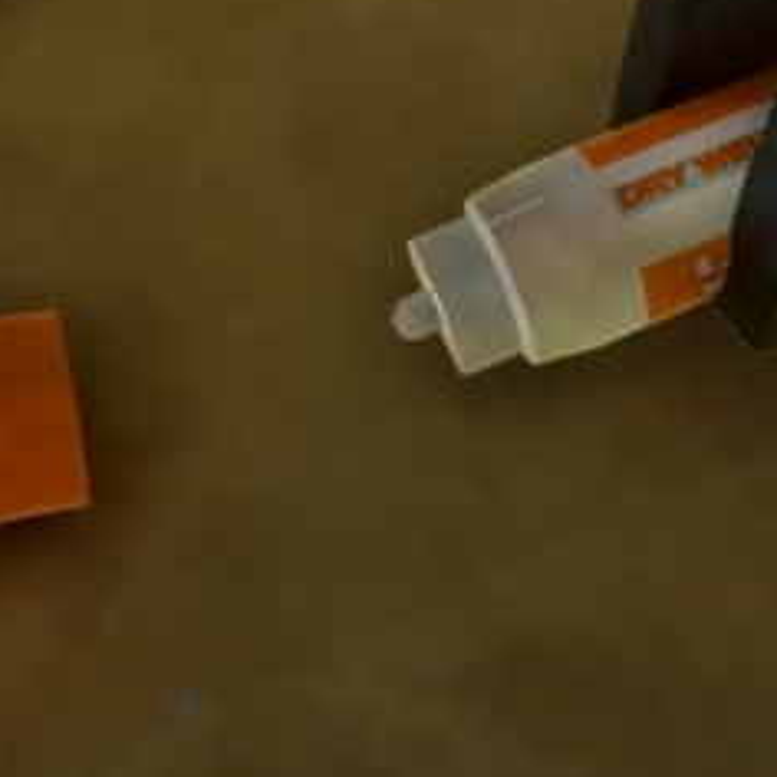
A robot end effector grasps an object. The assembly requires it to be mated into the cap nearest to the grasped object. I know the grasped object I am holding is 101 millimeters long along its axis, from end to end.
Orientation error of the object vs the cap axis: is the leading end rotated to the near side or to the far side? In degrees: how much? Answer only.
17 degrees to the far side
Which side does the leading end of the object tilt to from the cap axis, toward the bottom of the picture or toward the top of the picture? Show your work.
Leading end at (394, 325)
30 mm back along its center line: (703, 197)
If it were straight, that would be at (684, 276)
The difference has a component of 70.4 px toward the top of the picture
At about 10.69 px/mm, that's 70.4 / 10.69 = 6.6 mm
Its rear end leans asin(6.6 / 30) = 13° that way, so its leading end points toward the bottom of the picture
Answer: Down
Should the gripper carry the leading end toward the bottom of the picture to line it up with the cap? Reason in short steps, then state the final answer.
Leading end at (394, 325), cap at (69, 407)
Gap along the axis ≈ 28.5 mm
Pushed straight in, it lands at (63, 378)
Its miss has a component of 30.0 px toward the top of the picture
Scale that way ≈ 12.68 px/mm
Offset = 30.0 / 12.68 = 2.4 mm
Answer: Yes
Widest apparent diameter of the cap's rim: 177 px
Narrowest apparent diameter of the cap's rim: 12 px
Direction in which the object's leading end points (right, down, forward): [-0.91, 0.37, -0.16]
